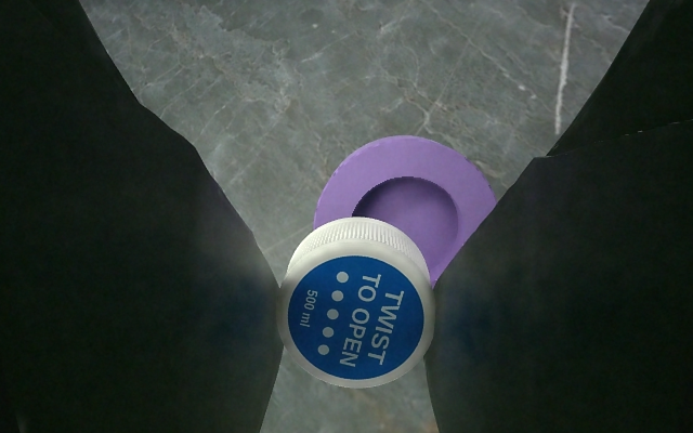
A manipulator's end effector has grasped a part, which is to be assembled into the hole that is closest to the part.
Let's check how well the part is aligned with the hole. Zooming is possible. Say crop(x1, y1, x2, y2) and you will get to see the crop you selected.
crop(210, 70, 530, 390)
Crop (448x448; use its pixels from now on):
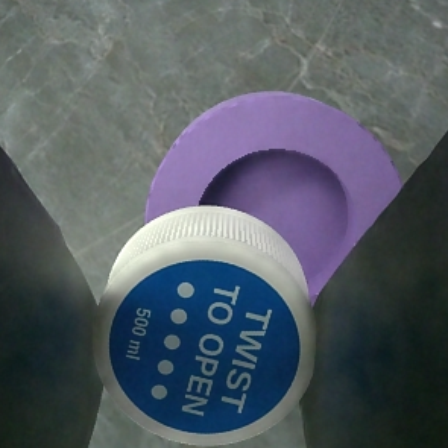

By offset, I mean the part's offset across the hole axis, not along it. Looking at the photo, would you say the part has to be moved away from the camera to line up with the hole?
No

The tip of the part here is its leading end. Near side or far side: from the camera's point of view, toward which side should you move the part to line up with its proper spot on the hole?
Near side

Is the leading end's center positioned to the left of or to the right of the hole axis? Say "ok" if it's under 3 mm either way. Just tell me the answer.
Left

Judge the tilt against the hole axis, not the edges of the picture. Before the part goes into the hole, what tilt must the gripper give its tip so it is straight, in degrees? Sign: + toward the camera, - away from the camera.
-2°

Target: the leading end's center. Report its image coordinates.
[206, 301]

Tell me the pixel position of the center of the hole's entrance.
[275, 229]

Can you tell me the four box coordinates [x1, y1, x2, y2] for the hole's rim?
[195, 149, 356, 304]

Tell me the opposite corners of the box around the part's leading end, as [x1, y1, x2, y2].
[107, 206, 307, 390]

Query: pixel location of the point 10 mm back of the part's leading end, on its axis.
[205, 330]

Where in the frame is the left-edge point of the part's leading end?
[108, 310]

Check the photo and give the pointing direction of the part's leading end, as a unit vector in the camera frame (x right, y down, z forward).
[0.05, -0.25, 0.97]

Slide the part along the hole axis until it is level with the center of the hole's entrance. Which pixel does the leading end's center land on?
[211, 240]

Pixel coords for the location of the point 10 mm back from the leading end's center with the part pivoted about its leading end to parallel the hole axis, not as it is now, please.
[204, 328]
